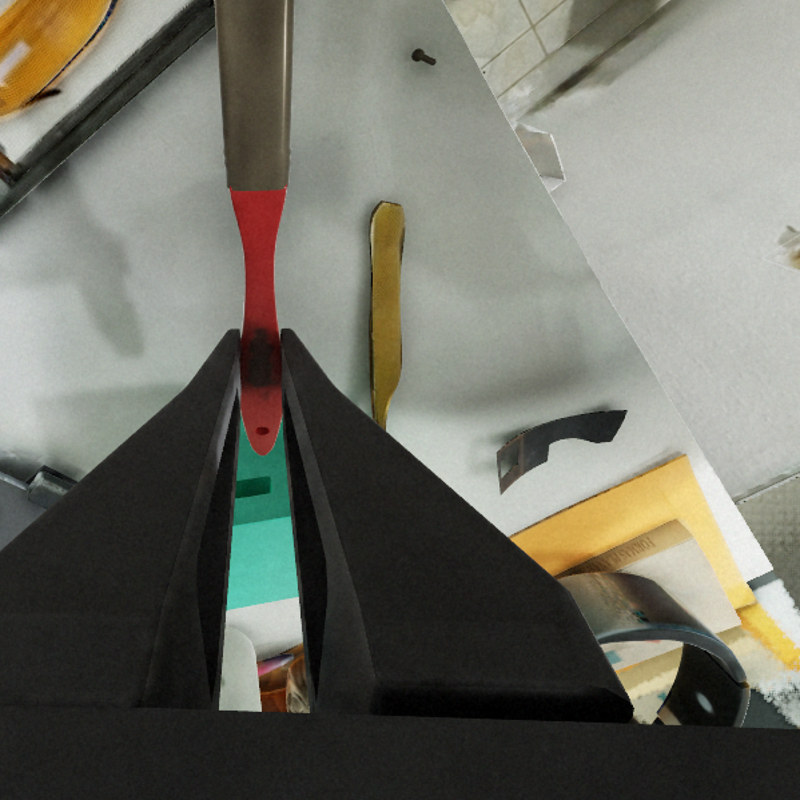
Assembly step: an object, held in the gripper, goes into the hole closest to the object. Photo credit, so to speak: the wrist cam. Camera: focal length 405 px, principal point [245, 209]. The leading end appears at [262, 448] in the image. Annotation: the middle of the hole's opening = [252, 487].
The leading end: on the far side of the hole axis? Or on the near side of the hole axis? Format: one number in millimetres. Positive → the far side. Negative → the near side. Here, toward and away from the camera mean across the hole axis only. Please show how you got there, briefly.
Leading end at [262, 448], hole at [252, 487]
Gap along the axis ≈ 16.5 mm
Pushed straight in, it lands at [263, 481]
Its miss has a component of 5.2 px to the far side
Scale that way ≈ 3.07 px/mm
Offset = 5.2 / 3.07 = 1.7 mm
So: 1.7

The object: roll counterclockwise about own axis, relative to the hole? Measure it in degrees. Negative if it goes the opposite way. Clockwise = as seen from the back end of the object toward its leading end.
-8

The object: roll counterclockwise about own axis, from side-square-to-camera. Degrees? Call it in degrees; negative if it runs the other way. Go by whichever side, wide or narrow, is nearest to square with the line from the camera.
1

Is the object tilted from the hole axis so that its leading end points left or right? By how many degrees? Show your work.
Leading end at [262, 448]
50 mm back along its center line: [260, 342]
If it were straight, that would be at [260, 324]
The difference has a component of 0.8 px left
At about 3.81 px/mm, that's 0.8 / 3.81 = 0.2 mm
Its back end leans asin(0.2 / 50) = 0° that way
So: 0°

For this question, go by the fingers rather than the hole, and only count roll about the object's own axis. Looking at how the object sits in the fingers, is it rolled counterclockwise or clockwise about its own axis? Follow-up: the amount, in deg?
2° counterclockwise

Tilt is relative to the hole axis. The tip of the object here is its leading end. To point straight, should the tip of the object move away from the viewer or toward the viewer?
toward

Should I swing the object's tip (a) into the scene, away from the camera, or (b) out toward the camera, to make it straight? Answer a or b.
b

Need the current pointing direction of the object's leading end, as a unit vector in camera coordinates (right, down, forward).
[0.03, 0.85, 0.52]
